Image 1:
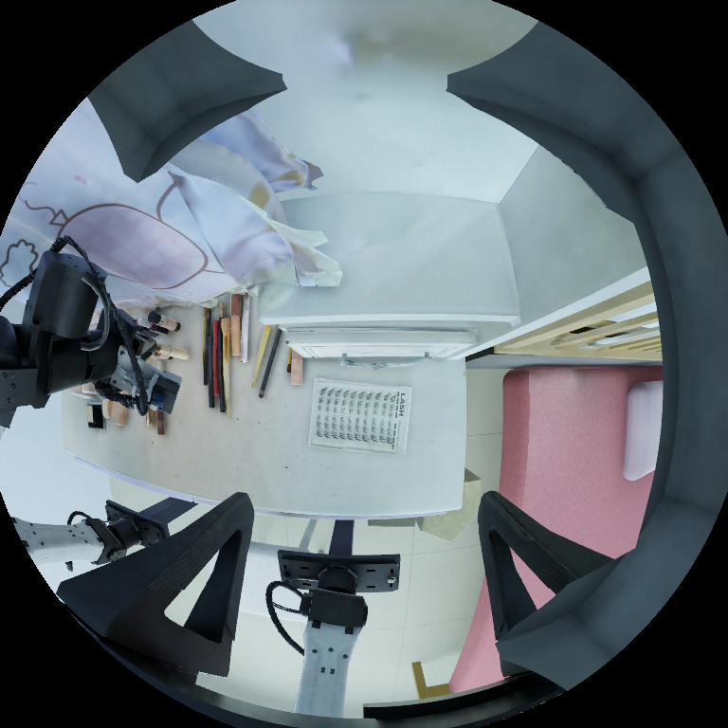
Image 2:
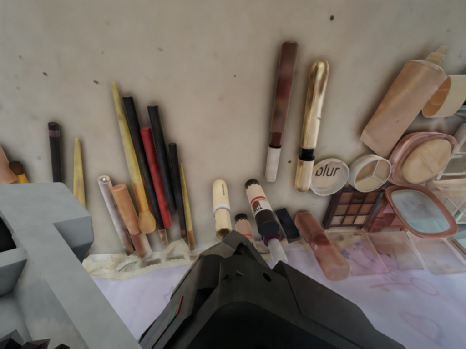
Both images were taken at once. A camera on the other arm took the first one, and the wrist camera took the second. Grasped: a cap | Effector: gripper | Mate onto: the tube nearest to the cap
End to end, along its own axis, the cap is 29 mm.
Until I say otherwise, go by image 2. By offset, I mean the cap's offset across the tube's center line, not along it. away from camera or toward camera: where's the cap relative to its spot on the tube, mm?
away from camera, 2.9 mm
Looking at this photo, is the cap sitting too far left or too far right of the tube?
It's sitting too far right.
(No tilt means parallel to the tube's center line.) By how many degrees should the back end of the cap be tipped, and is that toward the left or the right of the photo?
12°, toward the left.
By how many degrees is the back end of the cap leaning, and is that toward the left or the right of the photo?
12°, toward the right.
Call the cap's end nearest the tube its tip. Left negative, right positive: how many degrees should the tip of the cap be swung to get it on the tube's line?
12°
